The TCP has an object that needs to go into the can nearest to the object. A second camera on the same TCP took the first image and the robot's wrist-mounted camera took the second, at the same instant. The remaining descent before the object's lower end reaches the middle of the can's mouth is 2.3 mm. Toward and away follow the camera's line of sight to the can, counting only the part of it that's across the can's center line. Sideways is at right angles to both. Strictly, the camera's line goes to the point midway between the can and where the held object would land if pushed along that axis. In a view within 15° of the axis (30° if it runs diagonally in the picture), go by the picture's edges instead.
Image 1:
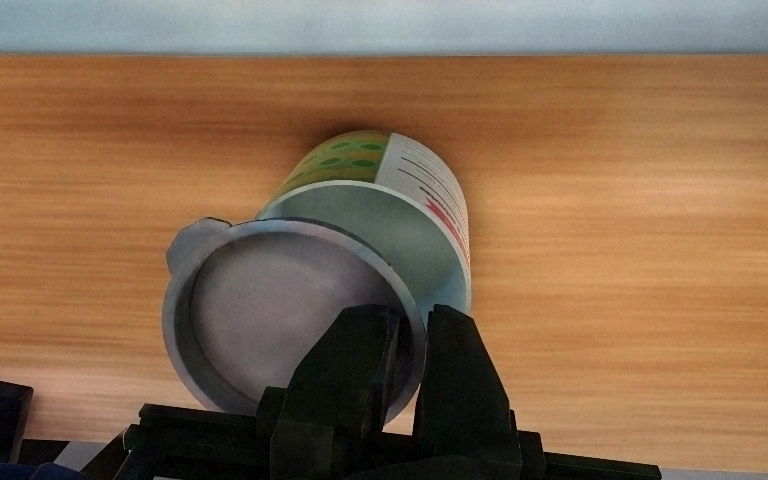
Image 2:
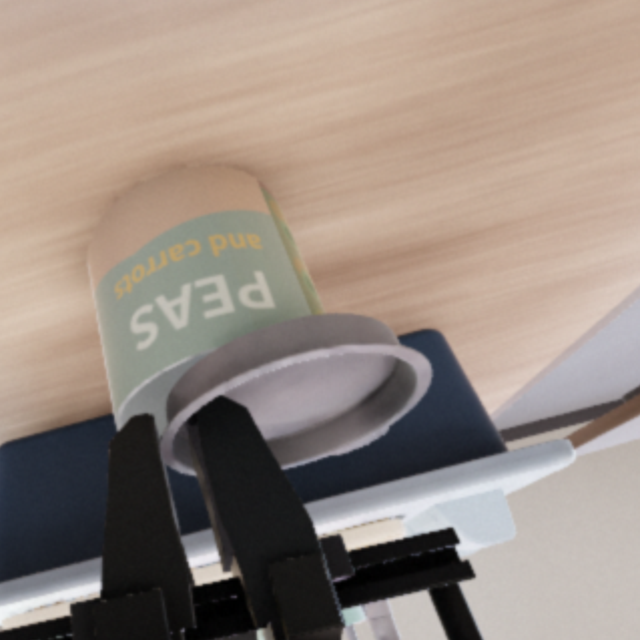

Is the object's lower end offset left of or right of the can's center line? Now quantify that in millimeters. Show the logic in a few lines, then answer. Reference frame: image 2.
Leading end at [279, 389], can at [231, 404]
Gap along the axis ≈ 2.3 mm
Pushed straight in, it lands at [276, 382]
Its miss has a component of 50.0 px right
Scale that way ≈ 3.82 px/mm
Offset = 50.0 / 3.82 = 13.1 mm
Answer: Right, 13.1 mm
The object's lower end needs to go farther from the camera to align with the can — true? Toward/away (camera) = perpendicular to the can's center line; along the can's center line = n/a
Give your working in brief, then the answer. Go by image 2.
Image 2: leading end at [279, 389], can at [231, 404]
Image 1: leading end at [301, 321], can at [349, 296]
Let g be the gap along the axis, d the offset away from image 2's camera, and s the offset to the right in image 2
s ≈ 13.1 mm
In image 2 it looks -0.2 mm out along the axis: 0.92 g + 0.4 d - 0.02 s = -0.2
In image 1 it looks 9.9 mm out along the axis: 0.48 g - 0.8 d + 0.37 s = 9.9
Solving: g = 2.2 mm, d = -5.0 mm
Answer: Yes
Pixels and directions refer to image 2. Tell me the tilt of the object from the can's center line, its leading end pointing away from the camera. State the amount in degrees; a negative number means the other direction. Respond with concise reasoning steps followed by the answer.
If it were straight, the object would be seen about 67° from end-on
It's seen about 64° from end-on
Its rear end leans 67 - 64 = 3° closer to the camera, so its leading end points farther from the camera
Answer: 3
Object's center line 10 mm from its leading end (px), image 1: [293, 342]
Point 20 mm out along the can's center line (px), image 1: [336, 335]
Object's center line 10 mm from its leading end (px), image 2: [291, 424]
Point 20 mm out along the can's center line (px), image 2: [251, 474]
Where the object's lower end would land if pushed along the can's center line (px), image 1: [303, 316]
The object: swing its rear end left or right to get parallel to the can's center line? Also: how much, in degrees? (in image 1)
Left, 1°
